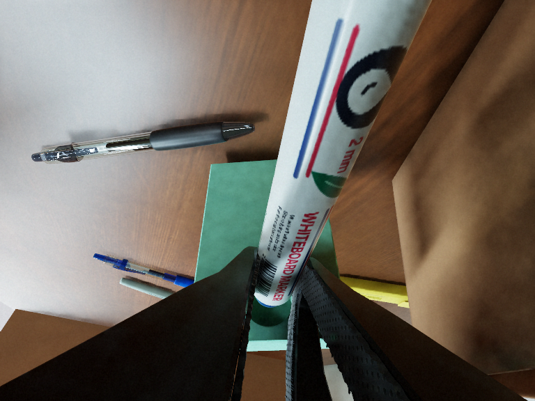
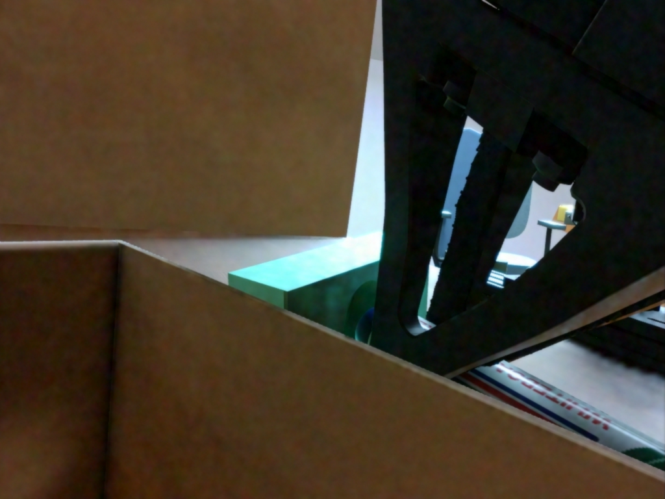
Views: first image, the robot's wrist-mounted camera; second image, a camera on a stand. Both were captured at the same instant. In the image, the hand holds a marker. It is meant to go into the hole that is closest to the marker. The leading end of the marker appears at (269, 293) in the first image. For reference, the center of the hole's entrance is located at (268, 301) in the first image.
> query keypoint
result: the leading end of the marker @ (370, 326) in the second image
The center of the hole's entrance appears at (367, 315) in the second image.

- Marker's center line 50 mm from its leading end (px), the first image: (295, 216)
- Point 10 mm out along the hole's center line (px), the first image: (266, 292)
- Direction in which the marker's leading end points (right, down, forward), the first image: [-0.14, 0.65, 0.74]
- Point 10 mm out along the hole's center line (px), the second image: (399, 325)
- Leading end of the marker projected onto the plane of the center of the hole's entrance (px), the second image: (365, 324)
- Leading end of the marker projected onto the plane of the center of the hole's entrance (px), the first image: (269, 294)

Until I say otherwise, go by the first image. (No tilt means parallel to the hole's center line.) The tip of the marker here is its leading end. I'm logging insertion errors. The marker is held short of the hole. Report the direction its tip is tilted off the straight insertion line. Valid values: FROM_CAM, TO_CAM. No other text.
TO_CAM

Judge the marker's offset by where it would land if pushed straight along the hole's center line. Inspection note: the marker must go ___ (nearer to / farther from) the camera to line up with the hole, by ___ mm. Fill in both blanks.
Nearer to, 2 mm

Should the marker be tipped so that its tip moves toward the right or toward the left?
Its tip should move toward the right.

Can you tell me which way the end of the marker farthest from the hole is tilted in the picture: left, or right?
Right

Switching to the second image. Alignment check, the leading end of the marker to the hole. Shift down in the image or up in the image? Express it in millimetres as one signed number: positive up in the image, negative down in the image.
2

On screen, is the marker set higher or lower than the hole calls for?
lower
